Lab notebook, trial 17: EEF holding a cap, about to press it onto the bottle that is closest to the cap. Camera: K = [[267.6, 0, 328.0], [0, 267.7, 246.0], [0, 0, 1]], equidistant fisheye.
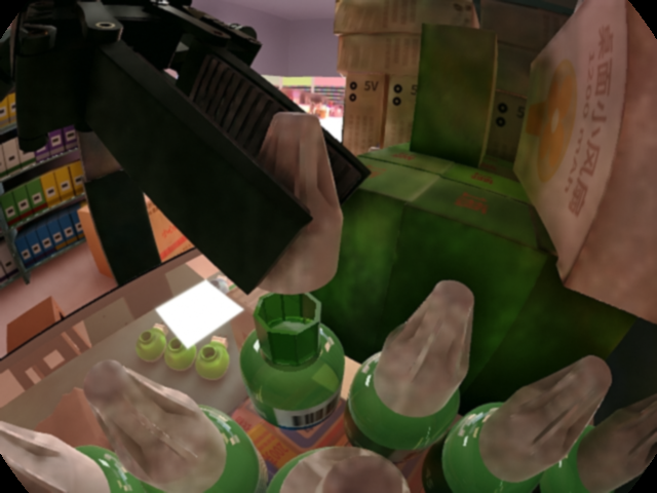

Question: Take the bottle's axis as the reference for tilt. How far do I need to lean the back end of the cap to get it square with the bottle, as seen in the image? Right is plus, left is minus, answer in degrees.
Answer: -3.4°
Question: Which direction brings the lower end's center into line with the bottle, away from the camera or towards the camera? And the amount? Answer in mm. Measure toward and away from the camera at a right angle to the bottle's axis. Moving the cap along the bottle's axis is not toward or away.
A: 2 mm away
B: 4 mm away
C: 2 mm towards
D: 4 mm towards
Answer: C
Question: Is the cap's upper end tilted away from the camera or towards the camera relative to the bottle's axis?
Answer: towards
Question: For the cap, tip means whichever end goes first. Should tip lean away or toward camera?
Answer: toward
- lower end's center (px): (288, 262)
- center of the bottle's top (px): (287, 309)
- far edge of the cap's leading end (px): (287, 237)
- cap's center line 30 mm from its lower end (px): (293, 153)
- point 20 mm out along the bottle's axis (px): (283, 254)
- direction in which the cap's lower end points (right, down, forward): [-0.11, 0.84, 0.53]
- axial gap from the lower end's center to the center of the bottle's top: 16 mm
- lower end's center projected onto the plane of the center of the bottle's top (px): (290, 305)
